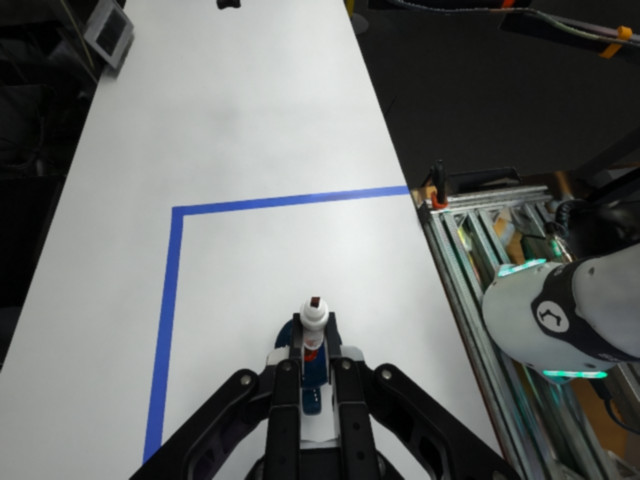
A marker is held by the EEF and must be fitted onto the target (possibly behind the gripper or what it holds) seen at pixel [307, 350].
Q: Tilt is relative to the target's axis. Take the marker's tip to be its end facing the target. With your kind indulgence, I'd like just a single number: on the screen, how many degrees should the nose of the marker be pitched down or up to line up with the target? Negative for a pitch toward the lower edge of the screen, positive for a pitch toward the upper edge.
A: +7.7°
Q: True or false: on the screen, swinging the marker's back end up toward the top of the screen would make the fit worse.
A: True
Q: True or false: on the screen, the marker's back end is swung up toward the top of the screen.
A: True
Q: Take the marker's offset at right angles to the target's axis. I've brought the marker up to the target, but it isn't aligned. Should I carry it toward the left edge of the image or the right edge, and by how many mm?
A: The left edge, 5 mm
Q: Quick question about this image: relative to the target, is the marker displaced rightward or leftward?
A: It's displaced rightward.
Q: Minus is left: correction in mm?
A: -5 mm
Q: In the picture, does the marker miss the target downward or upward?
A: It misses upward in the picture.
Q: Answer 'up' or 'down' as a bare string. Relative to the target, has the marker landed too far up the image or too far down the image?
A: up
